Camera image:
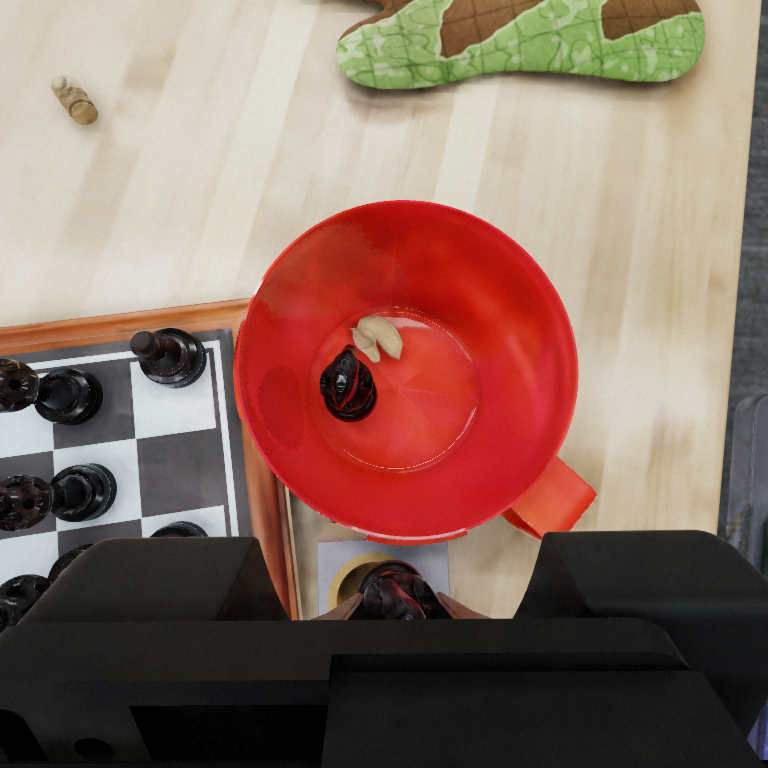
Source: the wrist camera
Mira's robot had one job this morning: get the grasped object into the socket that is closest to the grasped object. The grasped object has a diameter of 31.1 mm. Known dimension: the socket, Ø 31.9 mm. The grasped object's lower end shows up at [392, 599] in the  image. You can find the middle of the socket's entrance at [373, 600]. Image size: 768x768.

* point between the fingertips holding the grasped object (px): [397, 603]
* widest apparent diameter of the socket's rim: 79 px
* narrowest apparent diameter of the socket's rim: 73 px
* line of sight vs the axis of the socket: 17.9°
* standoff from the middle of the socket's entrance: 3.6 mm
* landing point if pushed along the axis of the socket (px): [391, 596]
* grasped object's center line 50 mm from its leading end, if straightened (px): [405, 653]
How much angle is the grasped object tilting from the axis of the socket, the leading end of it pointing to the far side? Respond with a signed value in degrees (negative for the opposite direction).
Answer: 12.7
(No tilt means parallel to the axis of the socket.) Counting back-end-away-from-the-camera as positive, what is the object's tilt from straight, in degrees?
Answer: -12.7 degrees
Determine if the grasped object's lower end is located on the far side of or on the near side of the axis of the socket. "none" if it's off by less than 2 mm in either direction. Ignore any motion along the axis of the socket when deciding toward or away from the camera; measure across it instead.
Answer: none
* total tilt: 12.7°
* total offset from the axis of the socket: 8.2 mm
